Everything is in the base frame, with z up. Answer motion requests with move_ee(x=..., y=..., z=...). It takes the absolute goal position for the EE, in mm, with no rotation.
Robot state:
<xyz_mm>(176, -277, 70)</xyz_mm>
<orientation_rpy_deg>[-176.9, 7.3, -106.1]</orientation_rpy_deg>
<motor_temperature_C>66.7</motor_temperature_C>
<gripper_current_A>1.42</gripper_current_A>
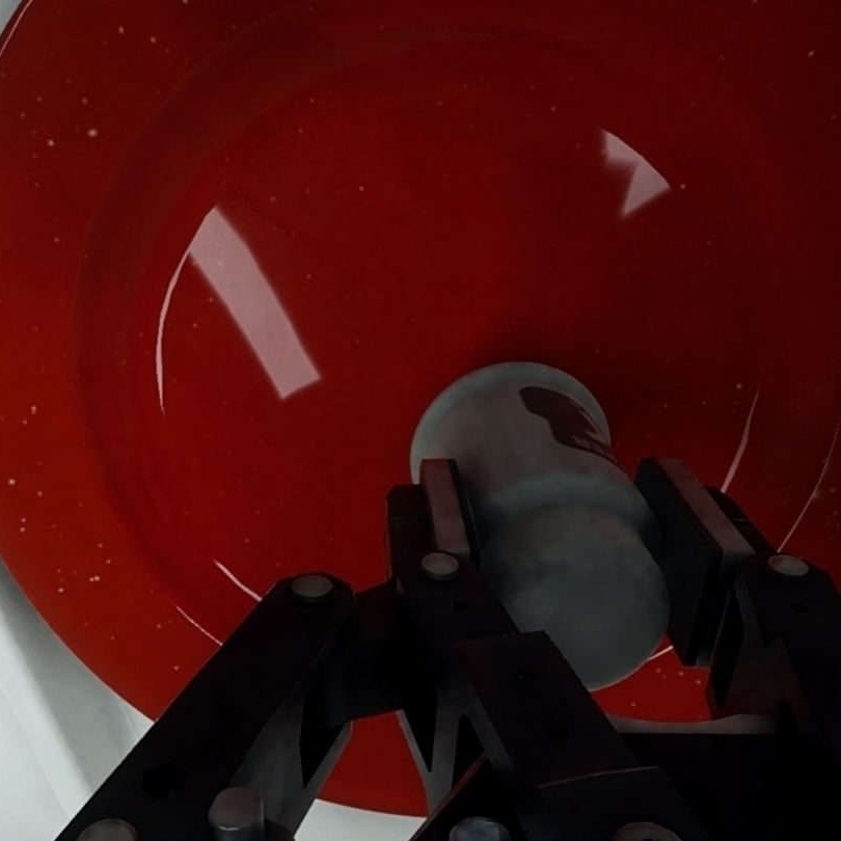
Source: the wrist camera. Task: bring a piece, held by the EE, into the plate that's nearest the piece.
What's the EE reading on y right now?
-277
